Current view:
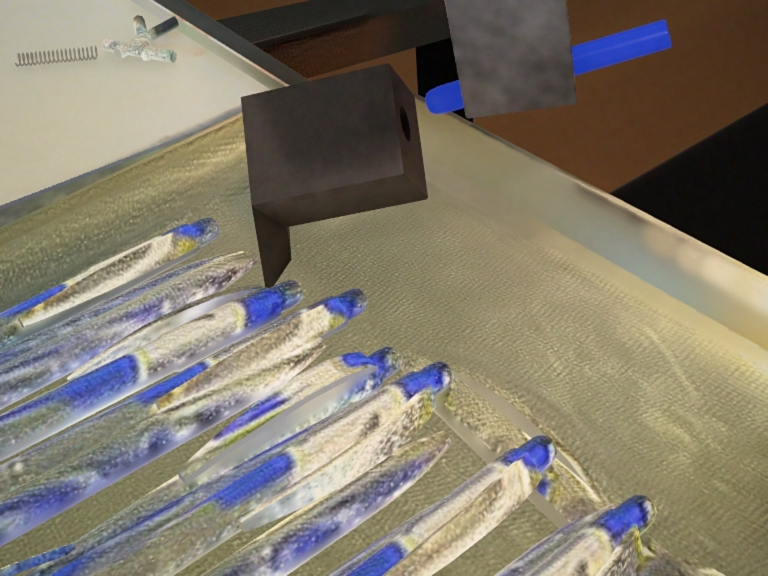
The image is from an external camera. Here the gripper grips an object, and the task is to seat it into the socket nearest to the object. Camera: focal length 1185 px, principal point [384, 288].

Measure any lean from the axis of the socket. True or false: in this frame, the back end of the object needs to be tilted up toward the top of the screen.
False

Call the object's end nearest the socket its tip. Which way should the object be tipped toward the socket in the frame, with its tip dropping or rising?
rising

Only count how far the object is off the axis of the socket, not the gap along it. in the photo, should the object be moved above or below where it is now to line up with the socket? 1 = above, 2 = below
2

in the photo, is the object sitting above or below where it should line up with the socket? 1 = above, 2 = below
1

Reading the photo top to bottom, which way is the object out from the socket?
Toward the top
